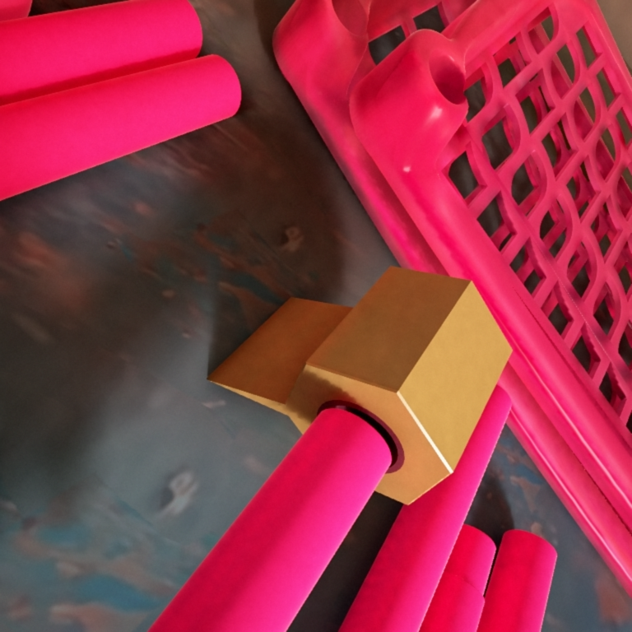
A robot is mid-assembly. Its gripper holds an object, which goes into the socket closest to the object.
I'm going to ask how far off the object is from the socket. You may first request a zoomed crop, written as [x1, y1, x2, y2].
[180, 322, 490, 632]
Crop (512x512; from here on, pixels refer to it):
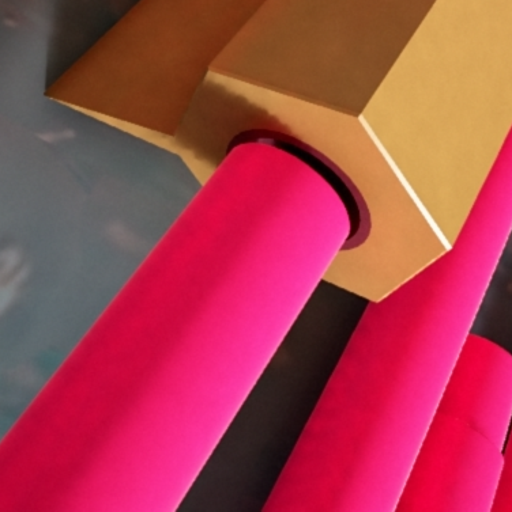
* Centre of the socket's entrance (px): [295, 191]
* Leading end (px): [287, 193]
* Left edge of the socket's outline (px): [238, 150]
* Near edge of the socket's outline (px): [318, 158]
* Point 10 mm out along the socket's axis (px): [269, 230]
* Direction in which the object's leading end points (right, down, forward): [0.56, -0.59, 0.58]
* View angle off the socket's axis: 58°
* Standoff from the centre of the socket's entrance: 4 mm
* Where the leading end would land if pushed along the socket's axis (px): [299, 176]
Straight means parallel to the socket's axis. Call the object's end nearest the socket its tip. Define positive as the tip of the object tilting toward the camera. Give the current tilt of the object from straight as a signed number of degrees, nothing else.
3
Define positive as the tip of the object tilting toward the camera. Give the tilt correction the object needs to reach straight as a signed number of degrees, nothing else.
-3
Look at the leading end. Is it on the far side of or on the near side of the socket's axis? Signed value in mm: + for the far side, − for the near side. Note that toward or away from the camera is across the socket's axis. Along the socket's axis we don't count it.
-5
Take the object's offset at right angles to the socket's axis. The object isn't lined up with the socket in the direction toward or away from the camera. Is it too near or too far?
Too near
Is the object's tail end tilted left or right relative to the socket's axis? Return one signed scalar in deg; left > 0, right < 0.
1
